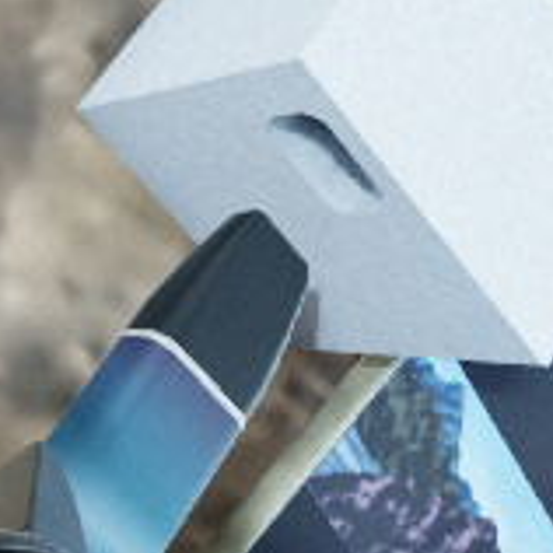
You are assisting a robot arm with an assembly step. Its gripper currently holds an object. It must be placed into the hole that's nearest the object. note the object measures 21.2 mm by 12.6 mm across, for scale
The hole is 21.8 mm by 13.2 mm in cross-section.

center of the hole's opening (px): (326, 165)
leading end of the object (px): (277, 239)
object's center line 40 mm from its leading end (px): (133, 453)
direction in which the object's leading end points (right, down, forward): [0.56, -0.71, 0.42]
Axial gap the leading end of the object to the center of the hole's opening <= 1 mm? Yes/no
no
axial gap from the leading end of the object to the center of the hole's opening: 0.0142 m
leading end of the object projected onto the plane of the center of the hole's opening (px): (322, 172)
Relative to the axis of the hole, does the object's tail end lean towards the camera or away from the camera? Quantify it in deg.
towards, 1.0°
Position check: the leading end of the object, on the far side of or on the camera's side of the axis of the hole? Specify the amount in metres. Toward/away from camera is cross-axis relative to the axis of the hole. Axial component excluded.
far side, 0.0024 m
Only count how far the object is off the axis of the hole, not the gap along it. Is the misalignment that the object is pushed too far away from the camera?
Yes
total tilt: 1.0°
